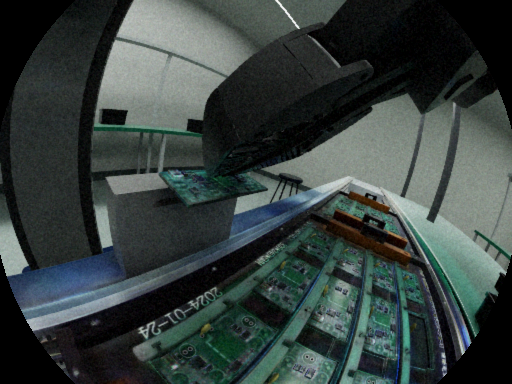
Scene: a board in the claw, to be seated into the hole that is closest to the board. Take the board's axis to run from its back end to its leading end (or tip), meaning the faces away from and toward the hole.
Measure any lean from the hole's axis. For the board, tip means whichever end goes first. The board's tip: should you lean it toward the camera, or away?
away

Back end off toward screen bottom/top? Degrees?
Toward screen bottom, 8.7°

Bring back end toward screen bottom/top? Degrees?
Toward screen top, 8.7°

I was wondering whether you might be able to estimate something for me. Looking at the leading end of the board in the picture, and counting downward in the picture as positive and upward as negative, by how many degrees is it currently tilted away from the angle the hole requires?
-8.7°

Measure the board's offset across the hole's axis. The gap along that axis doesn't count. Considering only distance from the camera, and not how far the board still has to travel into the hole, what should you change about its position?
Move it farther from the camera

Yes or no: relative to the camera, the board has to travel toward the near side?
No

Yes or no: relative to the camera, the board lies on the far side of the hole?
No

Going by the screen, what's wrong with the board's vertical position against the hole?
It's high

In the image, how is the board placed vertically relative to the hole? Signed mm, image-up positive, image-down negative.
+18 mm
